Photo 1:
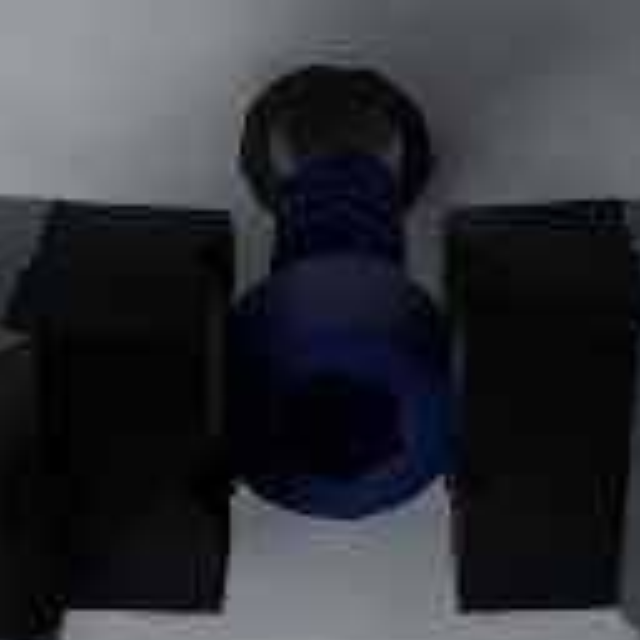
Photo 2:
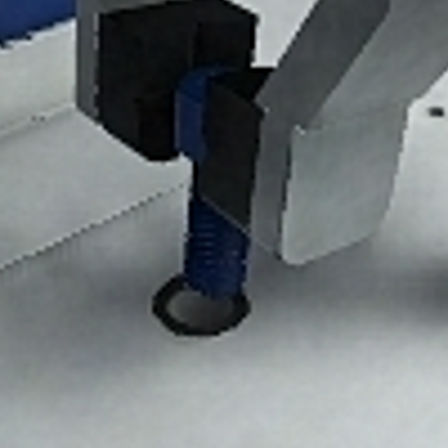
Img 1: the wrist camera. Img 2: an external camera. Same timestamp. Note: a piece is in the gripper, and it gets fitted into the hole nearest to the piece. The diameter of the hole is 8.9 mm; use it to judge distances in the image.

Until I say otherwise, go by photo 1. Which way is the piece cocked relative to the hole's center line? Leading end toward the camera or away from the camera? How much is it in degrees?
toward, 7°
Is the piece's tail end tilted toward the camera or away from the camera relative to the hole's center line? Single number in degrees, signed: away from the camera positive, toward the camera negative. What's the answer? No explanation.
7
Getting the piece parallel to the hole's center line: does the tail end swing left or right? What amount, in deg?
left, 1°
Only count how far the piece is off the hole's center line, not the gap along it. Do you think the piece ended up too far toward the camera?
No
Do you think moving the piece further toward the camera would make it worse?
No
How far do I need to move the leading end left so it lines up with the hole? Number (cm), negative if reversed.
0.05
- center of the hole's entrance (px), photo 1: (335, 153)
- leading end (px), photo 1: (339, 196)
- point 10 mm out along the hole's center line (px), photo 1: (332, 200)
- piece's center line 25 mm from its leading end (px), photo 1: (337, 394)
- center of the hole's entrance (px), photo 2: (200, 303)
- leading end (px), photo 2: (213, 281)
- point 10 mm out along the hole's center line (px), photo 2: (199, 244)
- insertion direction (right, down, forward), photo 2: [0.04, 0.77, 0.64]
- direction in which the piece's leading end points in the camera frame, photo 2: [-0.05, 0.81, 0.58]
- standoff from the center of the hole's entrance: 0.23 cm
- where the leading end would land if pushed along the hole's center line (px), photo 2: (213, 295)
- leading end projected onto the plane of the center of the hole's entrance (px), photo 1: (340, 186)
